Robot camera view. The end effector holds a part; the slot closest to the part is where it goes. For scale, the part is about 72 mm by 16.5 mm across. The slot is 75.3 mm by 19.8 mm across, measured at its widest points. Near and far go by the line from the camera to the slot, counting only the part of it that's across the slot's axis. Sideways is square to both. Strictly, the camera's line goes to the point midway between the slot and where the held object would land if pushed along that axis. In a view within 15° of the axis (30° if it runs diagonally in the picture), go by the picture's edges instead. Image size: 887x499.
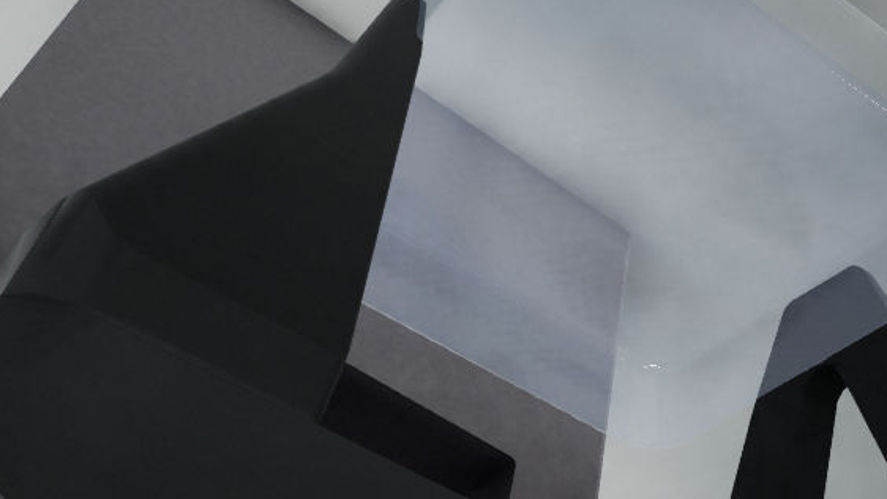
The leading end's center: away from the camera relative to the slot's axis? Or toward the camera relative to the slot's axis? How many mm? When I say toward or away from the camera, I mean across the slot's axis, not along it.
Away, 14.0 mm

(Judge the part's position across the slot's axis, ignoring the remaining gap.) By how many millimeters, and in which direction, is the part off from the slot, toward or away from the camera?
14.0 mm away from the camera

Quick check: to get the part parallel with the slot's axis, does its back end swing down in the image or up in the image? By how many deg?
Down, 2.0°

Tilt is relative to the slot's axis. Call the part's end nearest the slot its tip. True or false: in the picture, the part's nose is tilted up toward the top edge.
False

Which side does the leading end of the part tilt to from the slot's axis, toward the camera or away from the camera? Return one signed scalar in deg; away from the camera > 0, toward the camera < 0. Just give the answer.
1.3

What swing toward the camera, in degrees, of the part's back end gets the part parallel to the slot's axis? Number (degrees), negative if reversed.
-1.3

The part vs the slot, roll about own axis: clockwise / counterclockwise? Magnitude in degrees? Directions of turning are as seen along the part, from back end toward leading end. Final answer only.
Counterclockwise, 1.1°

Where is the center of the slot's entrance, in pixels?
(318, 405)

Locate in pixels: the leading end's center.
(476, 320)

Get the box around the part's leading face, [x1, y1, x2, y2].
[272, 178, 645, 455]

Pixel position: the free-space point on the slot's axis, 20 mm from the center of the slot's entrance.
(384, 352)

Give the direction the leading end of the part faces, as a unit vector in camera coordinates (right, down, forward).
[-0.55, 0.52, 0.65]

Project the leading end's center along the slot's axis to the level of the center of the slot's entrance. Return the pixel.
(390, 386)

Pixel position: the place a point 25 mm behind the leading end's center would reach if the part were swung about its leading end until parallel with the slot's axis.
(578, 240)
